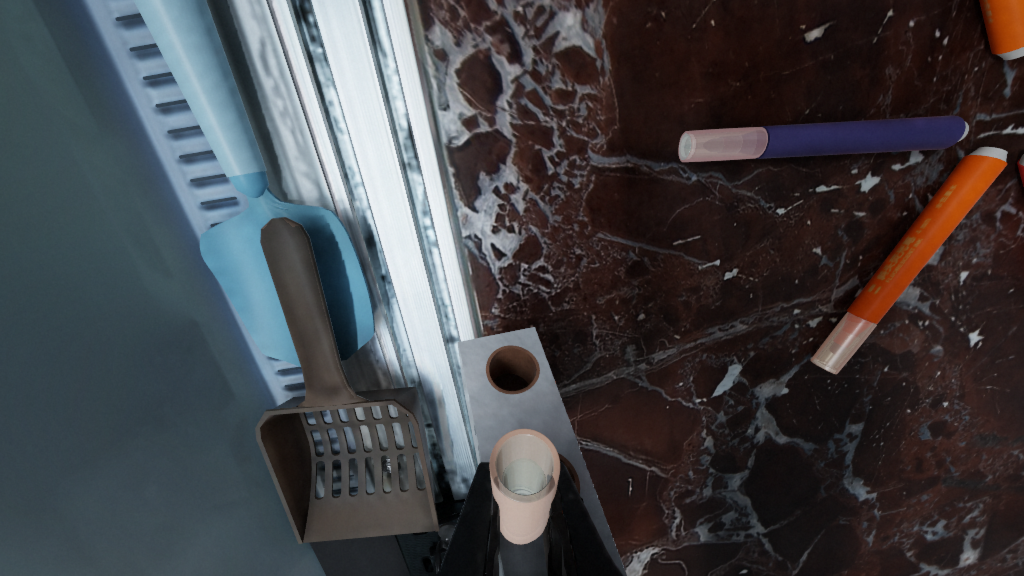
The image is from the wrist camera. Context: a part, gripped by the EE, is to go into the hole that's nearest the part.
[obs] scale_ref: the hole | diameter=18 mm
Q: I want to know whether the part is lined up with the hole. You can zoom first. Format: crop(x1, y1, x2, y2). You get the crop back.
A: crop(420, 376, 620, 576)
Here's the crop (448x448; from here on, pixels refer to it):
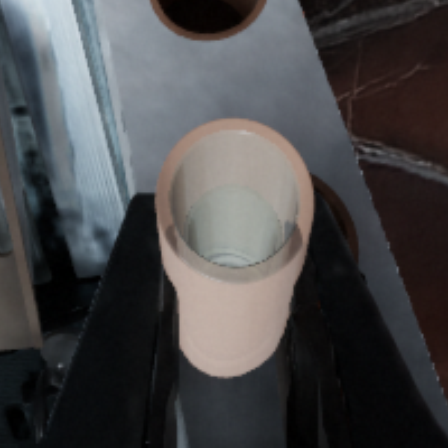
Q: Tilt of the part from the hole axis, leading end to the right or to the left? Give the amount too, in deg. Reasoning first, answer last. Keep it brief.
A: Leading end at (228, 307)
30 mm back along its center line: (233, 217)
If it were straight, that would be at (250, 250)
The difference has a component of 16.1 px to the left
At about 10.63 px/mm, that's 16.1 / 10.63 = 1.5 mm
Its tail end leans asin(1.5 / 30) = 3° that way, so its leading end points to the right
Final answer: right, 3°
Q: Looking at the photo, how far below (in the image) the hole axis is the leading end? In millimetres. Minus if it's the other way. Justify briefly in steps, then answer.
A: Leading end at (228, 307), hole at (283, 241)
Gap along the axis ≈ 9.7 mm
Pushed straight in, it lands at (223, 319)
Its miss has a component of 78.6 px toward the bottom of the picture
Scale that way ≈ 8.55 px/mm
Offset = 78.6 / 8.55 = 9.2 mm
Final answer: 9.2
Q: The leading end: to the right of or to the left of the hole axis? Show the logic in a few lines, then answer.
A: Leading end at (228, 307), hole at (283, 241)
Gap along the axis ≈ 9.7 mm
Pushed straight in, it lands at (223, 319)
Its miss has a component of 62.1 px to the left
Scale that way ≈ 7.43 px/mm
Offset = 62.1 / 7.43 = 8.4 mm
Final answer: left
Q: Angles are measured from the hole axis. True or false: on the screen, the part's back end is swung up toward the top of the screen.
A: True
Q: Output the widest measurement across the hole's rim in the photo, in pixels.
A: 147 px
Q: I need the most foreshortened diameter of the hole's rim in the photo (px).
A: 128 px
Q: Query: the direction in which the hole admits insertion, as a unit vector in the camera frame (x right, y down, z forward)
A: [-0.05, 0.65, 0.76]
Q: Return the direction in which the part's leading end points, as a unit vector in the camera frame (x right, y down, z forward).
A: [0.01, 0.72, 0.69]
